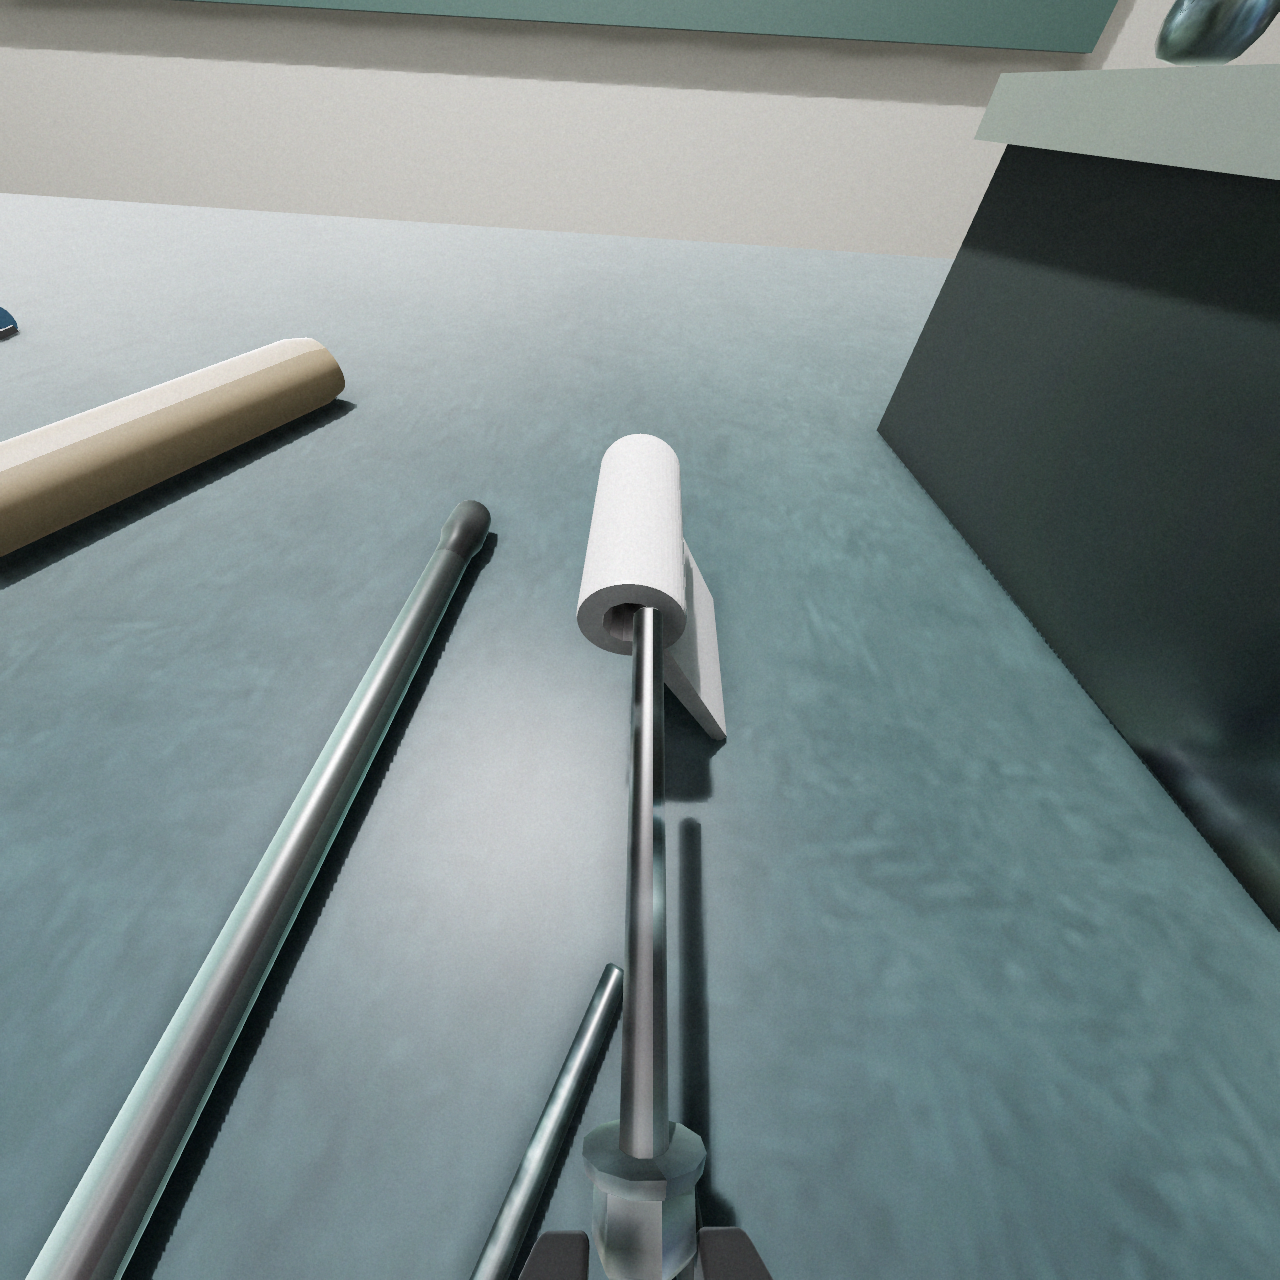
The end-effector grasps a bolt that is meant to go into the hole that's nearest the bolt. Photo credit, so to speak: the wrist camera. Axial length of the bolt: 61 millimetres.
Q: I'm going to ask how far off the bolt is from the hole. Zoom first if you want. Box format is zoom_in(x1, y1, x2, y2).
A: zoom_in(450, 400, 890, 840)
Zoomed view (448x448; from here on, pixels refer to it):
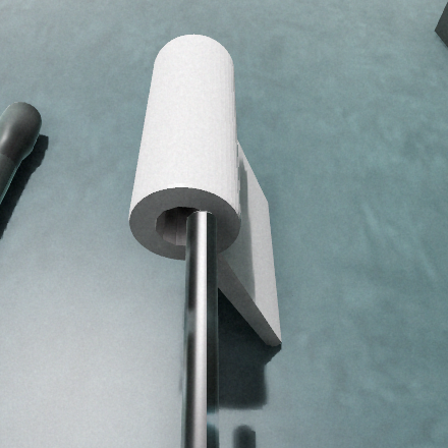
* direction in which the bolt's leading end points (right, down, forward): [0.02, -0.87, 0.48]
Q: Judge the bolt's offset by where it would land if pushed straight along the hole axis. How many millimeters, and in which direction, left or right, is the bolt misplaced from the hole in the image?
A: 2.5 mm, right
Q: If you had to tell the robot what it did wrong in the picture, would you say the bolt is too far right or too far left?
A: I'd say it's too far right.
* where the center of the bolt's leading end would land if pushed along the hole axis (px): [202, 196]
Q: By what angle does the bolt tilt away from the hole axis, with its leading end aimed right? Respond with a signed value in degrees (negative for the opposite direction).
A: -1
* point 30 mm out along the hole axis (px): [173, 415]
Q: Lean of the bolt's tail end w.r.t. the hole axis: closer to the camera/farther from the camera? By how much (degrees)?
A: 10° farther
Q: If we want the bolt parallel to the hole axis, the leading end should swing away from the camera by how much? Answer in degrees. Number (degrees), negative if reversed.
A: +10
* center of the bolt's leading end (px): [201, 216]
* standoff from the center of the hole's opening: 4.2 mm
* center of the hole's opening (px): [184, 227]
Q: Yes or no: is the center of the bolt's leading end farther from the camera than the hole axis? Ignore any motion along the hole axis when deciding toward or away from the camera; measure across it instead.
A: no
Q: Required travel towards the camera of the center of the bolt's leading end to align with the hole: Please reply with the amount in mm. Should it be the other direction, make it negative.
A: -7.2
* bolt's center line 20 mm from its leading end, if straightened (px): [198, 345]
